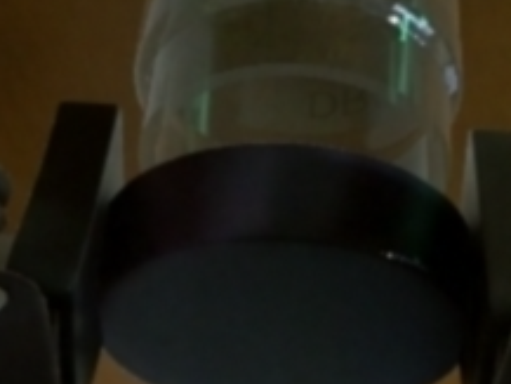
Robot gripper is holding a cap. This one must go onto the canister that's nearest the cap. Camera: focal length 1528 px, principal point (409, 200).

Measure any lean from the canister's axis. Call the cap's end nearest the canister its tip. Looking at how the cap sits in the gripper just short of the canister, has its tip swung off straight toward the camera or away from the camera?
Its tip has swung 3° toward the camera.

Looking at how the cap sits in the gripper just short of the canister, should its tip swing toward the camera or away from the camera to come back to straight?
Its tip should swing 3° away from the camera.

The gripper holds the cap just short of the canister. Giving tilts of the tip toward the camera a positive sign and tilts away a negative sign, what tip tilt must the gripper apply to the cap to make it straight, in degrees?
-3°
